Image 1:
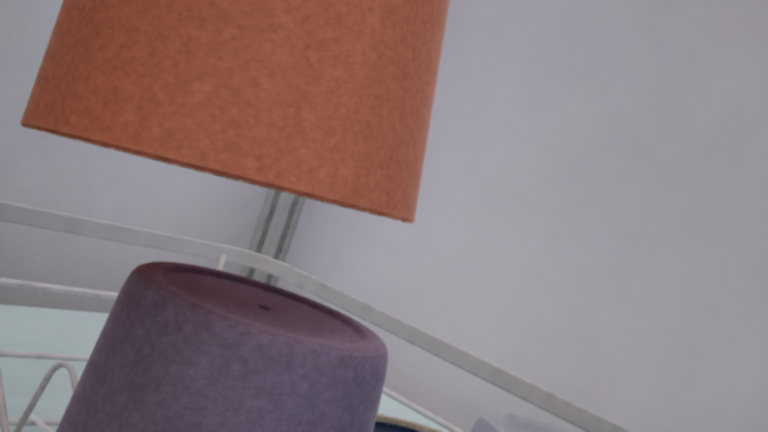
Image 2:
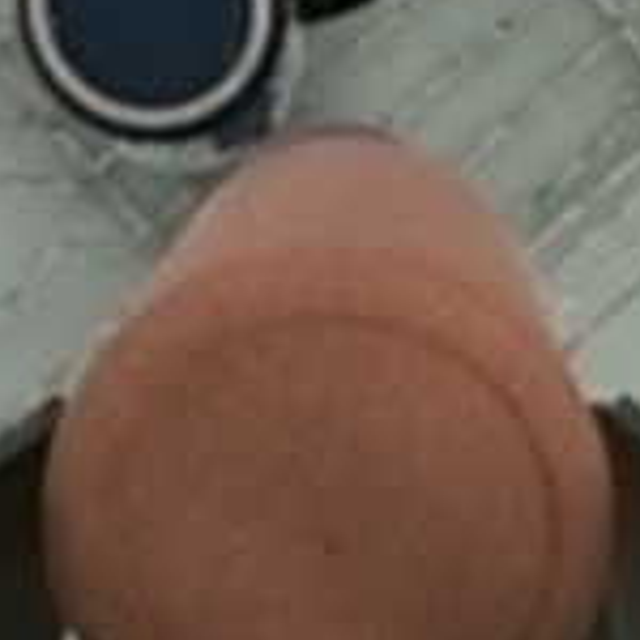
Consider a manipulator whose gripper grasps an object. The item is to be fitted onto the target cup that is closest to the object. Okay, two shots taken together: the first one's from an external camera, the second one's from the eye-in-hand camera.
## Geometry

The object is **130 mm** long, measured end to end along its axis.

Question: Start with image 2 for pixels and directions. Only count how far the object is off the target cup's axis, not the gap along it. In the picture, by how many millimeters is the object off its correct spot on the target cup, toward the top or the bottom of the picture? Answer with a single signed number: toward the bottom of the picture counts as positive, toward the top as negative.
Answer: +17.6 mm

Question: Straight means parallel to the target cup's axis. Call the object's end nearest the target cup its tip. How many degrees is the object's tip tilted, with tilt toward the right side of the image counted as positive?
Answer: 4°

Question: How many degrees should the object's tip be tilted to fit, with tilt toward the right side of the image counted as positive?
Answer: -4°

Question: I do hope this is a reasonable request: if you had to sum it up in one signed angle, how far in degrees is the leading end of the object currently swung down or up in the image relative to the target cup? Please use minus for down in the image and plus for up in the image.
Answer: +4°

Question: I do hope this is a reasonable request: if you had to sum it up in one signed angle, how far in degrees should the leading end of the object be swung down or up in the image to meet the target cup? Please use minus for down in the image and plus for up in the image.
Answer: -4°

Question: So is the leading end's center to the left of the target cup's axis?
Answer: Yes

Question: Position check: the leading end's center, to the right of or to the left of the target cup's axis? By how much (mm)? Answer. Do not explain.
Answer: Left, 2.0 mm
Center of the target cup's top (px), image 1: (265, 303)
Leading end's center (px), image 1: (223, 177)
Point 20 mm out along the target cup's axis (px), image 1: (293, 219)
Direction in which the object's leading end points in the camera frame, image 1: [-0.24, 0.97, 0.00]
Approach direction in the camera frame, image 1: [-0.32, 0.94, 0.05]
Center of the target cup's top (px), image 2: (349, 242)
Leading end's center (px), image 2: (346, 318)
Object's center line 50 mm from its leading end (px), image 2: (342, 369)
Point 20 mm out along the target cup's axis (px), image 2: (354, 245)
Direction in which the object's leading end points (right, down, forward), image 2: [0.01, -0.19, 0.98]
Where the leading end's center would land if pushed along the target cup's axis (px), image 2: (342, 308)
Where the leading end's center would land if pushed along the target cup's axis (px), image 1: (190, 278)
